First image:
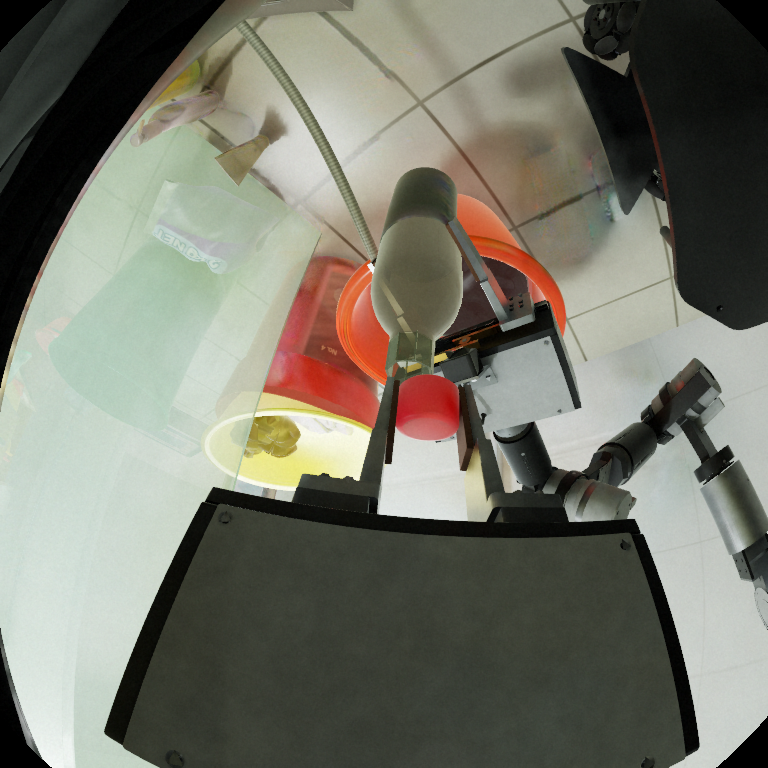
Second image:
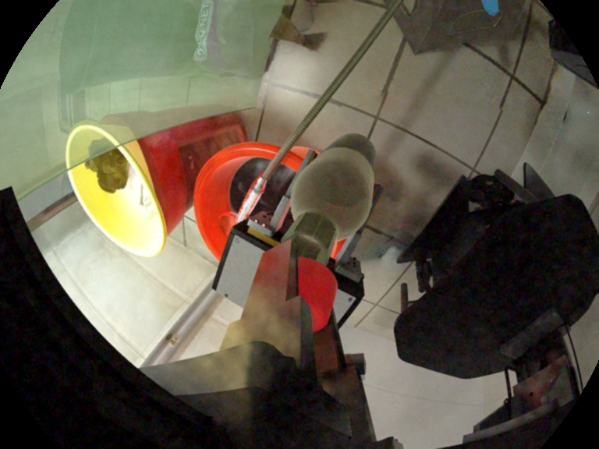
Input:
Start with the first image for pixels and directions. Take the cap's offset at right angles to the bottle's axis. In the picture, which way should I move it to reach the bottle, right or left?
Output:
left
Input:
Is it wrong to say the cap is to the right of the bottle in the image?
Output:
No
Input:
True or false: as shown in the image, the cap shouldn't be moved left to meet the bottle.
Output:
False
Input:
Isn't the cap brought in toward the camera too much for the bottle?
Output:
No
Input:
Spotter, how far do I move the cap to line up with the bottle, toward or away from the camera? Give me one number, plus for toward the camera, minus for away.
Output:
+2.0 mm
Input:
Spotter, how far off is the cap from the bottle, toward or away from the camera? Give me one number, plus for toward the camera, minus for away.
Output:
-2.0 mm
